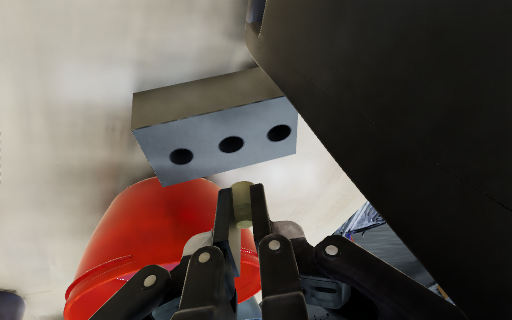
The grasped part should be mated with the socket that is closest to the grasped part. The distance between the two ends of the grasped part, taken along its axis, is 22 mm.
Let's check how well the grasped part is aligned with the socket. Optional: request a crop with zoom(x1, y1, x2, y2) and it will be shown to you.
zoom(150, 90, 300, 240)
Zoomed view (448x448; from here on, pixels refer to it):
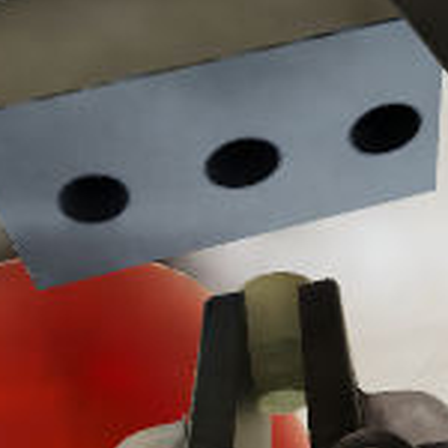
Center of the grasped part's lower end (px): (277, 291)
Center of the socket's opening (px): (243, 163)
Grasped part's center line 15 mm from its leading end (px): (281, 364)
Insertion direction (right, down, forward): [-0.26, -0.71, 0.65]
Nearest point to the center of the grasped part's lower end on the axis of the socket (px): (283, 300)
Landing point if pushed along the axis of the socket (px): (236, 153)

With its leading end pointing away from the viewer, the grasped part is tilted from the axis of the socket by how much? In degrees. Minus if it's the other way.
+3

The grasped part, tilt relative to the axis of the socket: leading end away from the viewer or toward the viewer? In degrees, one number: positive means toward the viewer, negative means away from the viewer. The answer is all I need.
-3

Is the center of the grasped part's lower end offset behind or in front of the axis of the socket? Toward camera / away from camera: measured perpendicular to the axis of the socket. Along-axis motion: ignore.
In front

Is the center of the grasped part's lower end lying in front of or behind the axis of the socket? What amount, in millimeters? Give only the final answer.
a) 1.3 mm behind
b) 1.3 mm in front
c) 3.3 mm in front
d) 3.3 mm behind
c

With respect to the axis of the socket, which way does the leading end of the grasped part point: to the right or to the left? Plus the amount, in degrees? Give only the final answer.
10 deg right
